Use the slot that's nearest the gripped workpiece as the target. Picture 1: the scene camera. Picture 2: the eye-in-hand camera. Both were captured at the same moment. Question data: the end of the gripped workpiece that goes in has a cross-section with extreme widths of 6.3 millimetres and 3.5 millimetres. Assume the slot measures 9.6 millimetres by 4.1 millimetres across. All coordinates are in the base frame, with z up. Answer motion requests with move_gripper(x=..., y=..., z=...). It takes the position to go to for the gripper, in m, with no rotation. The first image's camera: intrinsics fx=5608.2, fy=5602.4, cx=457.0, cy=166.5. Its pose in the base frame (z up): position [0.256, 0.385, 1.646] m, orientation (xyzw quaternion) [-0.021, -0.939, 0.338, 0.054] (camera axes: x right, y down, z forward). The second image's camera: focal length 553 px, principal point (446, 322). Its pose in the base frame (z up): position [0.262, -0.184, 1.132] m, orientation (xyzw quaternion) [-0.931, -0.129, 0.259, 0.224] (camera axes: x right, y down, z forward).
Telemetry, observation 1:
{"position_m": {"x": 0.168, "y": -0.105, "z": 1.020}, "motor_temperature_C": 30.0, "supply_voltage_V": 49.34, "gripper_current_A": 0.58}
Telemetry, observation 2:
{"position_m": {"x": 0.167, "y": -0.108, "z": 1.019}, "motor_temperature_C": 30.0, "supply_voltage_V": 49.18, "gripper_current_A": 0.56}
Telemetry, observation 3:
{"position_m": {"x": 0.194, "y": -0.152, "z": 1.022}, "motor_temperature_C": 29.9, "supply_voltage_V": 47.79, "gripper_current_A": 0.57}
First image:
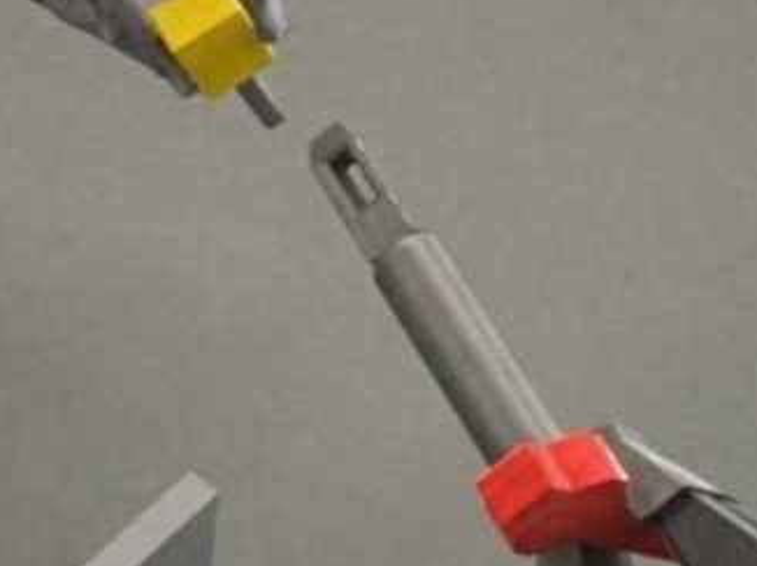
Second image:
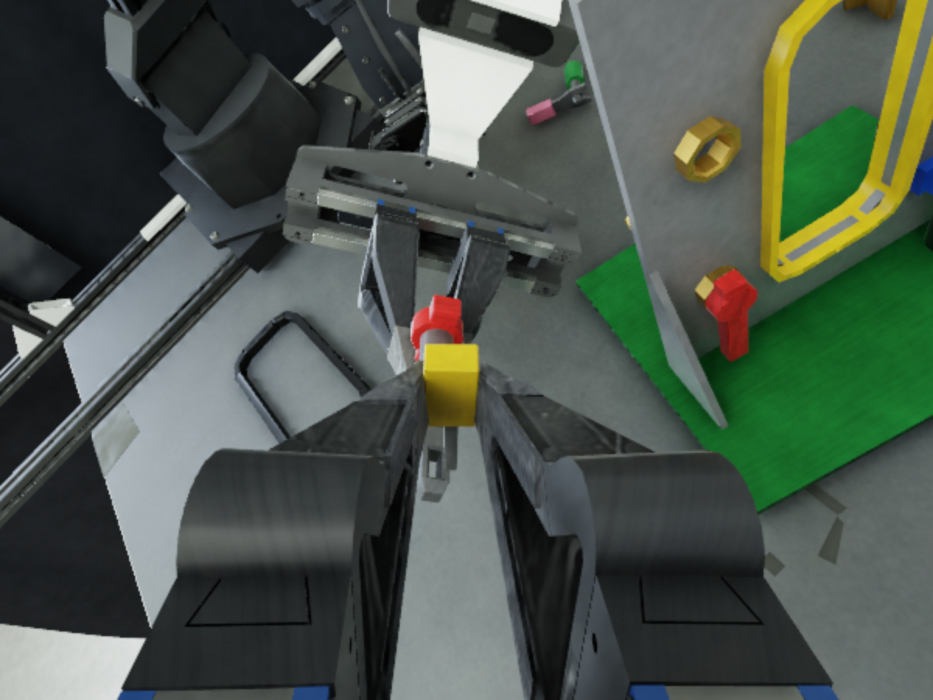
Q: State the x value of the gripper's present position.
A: 0.194 m
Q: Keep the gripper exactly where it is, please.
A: move_gripper(x=0.194, y=-0.152, z=1.022)
